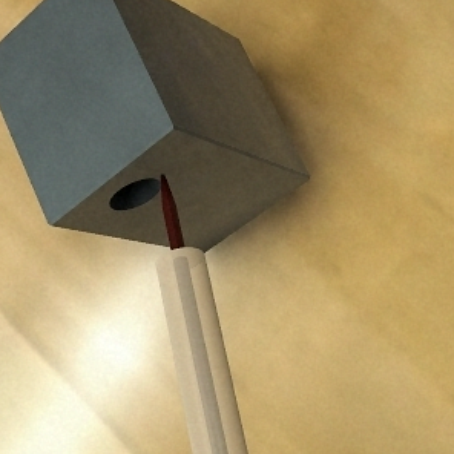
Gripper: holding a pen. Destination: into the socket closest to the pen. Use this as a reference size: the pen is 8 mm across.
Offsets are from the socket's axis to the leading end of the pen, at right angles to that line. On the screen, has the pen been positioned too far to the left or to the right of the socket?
It has been positioned too far to the right.

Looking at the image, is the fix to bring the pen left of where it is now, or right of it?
The fix is to bring it left.

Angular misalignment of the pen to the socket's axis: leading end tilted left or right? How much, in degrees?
Right, 12°

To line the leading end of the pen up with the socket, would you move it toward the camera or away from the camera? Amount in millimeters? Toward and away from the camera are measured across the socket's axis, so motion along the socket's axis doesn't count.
Away, 5 mm

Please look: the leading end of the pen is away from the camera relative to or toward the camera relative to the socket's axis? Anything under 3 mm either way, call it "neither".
Toward

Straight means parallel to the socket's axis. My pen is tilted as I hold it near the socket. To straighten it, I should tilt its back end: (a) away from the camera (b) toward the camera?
a

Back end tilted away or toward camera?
toward
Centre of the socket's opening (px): (135, 194)
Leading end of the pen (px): (162, 175)
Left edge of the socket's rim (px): (109, 206)
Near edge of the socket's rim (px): (129, 183)
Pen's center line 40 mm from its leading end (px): (208, 400)
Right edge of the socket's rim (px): (161, 182)
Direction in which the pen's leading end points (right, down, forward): [-0.19, -0.90, 0.39]
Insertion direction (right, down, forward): [-0.40, -0.87, 0.28]
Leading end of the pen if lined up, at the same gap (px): (138, 201)
